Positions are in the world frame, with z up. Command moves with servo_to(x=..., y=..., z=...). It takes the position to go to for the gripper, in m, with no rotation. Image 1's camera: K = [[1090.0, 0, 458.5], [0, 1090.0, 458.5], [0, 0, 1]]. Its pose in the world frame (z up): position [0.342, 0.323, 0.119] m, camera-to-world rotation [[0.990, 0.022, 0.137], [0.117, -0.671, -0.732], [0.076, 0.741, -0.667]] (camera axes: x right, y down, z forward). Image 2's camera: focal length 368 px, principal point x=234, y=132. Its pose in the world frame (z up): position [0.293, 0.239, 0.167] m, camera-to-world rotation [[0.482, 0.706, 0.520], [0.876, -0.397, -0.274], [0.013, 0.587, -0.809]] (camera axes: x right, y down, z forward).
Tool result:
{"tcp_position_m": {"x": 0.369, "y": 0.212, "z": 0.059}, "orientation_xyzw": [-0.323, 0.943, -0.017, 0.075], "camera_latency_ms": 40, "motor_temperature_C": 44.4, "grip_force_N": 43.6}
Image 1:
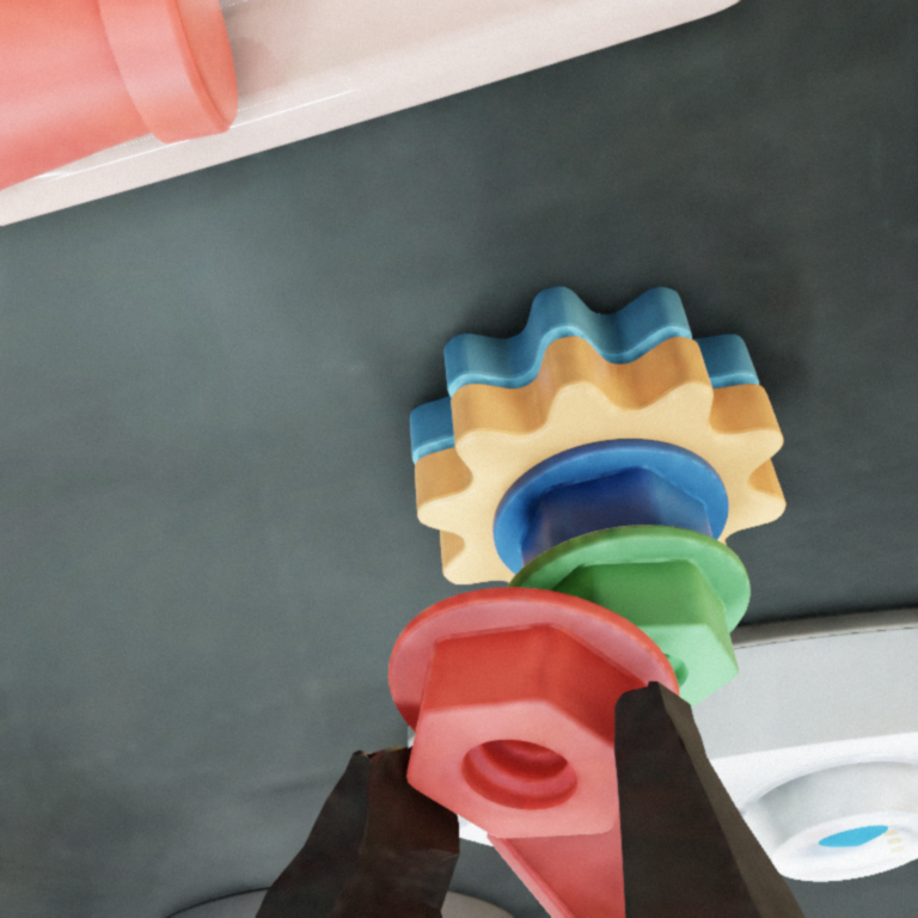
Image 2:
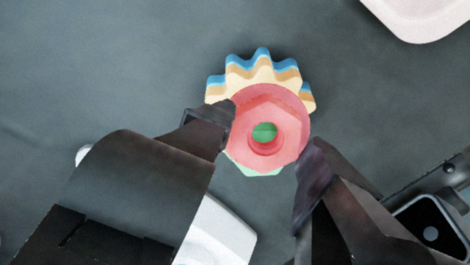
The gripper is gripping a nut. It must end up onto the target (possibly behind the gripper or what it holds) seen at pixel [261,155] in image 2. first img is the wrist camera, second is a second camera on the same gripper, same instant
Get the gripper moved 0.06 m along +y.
servo_to(x=0.369, y=0.272, z=0.059)
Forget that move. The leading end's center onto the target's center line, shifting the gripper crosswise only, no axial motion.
servo_to(x=0.385, y=0.203, z=0.059)
